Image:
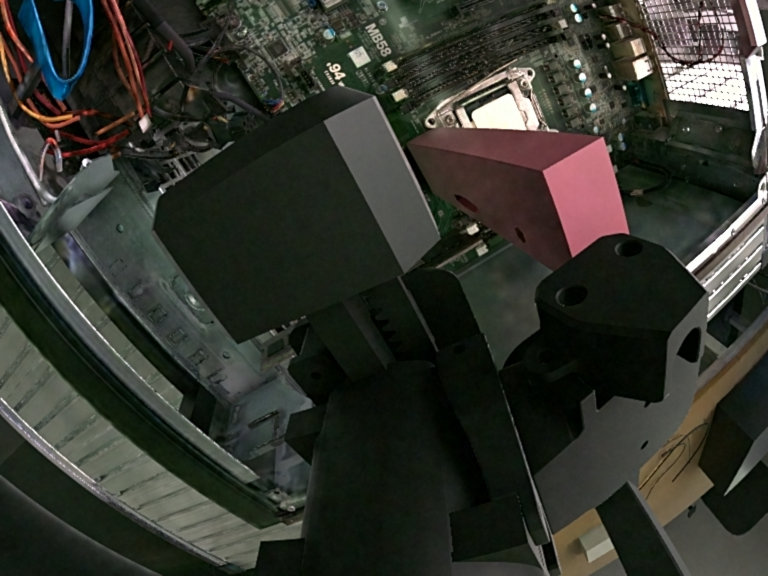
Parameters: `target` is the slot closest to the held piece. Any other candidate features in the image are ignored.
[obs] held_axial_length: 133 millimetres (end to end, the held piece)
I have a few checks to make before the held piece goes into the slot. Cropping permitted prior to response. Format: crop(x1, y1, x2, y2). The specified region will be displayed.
crop(370, 180, 540, 350)
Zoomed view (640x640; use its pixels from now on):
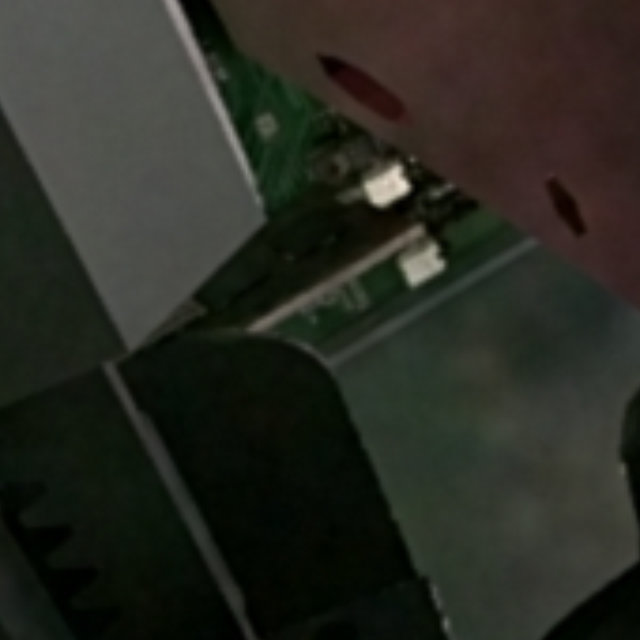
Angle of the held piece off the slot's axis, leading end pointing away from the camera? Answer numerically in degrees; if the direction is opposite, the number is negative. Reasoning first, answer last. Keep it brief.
If it were straight, the held piece would be seen about 80° from end-on
It's seen about 72° from end-on
Its tail end leans 80 - 72 = 8° closer to the camera, so its leading end points farther from the camera
Answer: 8
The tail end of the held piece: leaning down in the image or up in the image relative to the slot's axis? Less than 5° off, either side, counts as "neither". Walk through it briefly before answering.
Leading end at (371, 204)
30 mm back along its center line: (201, 305)
If it were straight, that would be at (198, 307)
The difference has a component of 0.9 px up in the image
At about 6.87 px/mm, that's 0.9 / 6.87 = 0.1 mm
Its tail end leans asin(0.1 / 30) = 0° that way
Answer: neither
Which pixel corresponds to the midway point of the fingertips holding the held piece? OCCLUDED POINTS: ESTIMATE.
(115, 396)
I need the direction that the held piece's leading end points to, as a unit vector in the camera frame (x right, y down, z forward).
[0.86, -0.51, 0.06]
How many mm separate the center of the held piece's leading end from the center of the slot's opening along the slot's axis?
7.3 mm
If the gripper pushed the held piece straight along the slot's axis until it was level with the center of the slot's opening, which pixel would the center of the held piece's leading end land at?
(412, 180)
